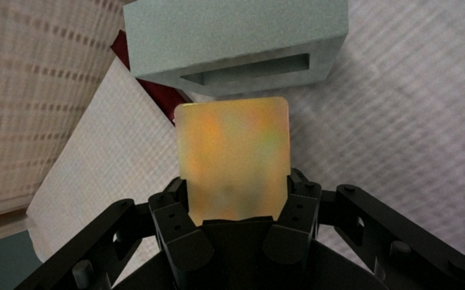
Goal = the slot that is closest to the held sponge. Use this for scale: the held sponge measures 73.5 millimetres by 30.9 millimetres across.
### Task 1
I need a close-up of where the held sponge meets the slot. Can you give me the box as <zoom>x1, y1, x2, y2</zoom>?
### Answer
<zoom>40, 0, 320, 280</zoom>
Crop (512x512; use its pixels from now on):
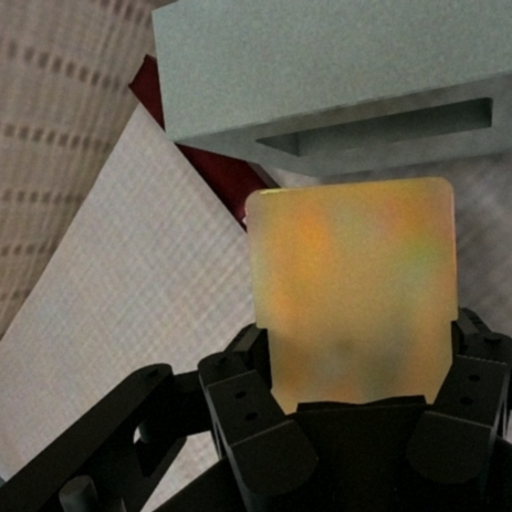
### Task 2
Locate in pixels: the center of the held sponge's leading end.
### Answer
(348, 186)
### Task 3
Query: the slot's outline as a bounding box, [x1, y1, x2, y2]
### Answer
[250, 95, 493, 157]
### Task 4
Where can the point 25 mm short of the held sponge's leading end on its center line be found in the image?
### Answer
(353, 251)
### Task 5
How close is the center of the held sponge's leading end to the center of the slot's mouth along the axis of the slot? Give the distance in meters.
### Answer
0.0167 m
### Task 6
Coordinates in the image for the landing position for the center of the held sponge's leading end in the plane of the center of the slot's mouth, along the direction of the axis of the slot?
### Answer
(345, 142)
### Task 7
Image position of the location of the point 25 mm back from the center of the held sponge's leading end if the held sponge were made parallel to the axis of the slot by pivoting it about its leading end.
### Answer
(353, 251)
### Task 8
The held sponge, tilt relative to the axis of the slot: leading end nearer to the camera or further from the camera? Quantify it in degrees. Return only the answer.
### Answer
1 degree nearer
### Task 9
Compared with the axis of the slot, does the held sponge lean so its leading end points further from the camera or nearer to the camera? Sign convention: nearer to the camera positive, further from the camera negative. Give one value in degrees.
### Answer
+1
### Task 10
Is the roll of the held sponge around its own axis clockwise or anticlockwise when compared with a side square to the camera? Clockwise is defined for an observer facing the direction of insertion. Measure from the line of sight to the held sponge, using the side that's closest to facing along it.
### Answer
Anticlockwise
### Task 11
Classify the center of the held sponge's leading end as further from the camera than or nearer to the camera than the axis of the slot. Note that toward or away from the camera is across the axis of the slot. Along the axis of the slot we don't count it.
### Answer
Further
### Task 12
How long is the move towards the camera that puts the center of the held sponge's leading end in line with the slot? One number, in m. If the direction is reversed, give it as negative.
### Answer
+0.0091
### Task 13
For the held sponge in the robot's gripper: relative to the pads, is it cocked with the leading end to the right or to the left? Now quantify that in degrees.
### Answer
0 degrees
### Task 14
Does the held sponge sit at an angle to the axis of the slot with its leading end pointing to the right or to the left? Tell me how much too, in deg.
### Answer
0 degrees
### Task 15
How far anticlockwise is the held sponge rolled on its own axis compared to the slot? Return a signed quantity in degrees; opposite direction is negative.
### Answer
-16
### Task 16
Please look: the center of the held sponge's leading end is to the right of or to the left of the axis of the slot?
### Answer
Left
